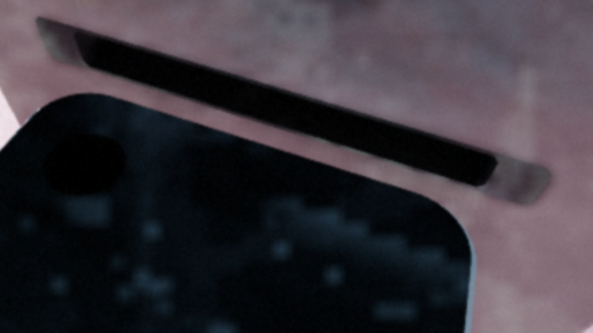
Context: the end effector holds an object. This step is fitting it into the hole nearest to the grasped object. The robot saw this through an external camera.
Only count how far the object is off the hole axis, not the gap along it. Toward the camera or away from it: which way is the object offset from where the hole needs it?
Away
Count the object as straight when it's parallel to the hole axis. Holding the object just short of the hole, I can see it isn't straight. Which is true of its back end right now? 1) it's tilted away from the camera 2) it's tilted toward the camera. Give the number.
2
